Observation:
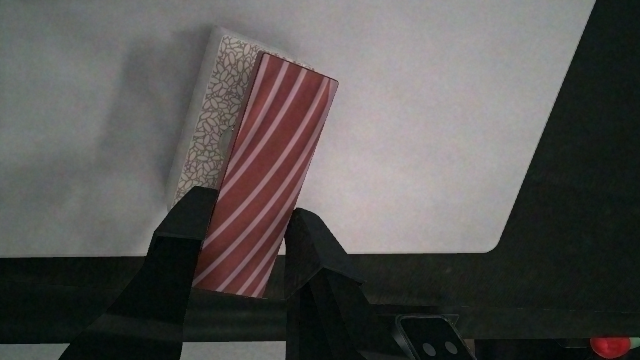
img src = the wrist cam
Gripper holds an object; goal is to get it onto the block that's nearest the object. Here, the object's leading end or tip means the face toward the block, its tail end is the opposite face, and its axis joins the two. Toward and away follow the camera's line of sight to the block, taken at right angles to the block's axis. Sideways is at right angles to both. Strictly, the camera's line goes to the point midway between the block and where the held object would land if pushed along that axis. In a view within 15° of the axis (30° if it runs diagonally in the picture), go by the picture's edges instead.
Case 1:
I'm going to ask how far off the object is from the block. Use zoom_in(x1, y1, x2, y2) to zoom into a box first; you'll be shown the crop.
zoom_in(90, 0, 430, 340)
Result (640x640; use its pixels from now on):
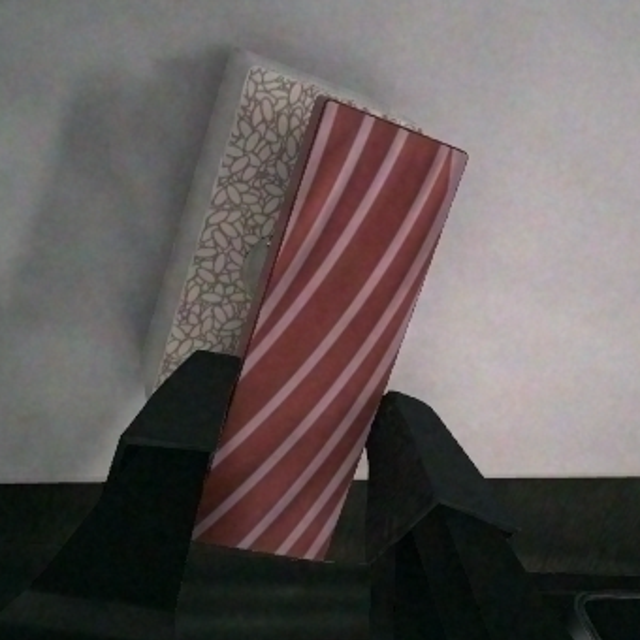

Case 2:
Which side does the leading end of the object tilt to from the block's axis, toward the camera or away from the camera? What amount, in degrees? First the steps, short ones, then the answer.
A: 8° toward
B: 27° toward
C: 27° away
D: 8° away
If it were straight, the object would be seen about 28° from end-on
It's seen about 20° from end-on
Its tail end leans 28 - 20 = 8° toward the camera, so its leading end points away from the camera
So: D

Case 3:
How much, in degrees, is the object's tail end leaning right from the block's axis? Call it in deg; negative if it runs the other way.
-1

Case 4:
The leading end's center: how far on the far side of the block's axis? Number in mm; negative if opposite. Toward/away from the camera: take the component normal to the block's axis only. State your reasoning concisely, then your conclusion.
Leading end at (316, 331), block at (283, 273)
Gap along the axis ≈ 24.2 mm
Pushed straight on, it lands at (287, 280)
Its miss has a component of 8.4 px away from the camera
Scale that way ≈ 4.72 px/mm
Offset = 8.4 / 4.72 = 1.8 mm
So: 1.8
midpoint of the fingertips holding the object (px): (305, 379)
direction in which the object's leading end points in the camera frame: [-0.27, -0.31, 0.91]
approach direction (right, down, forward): [-0.34, -0.42, 0.84]
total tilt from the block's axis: 9°
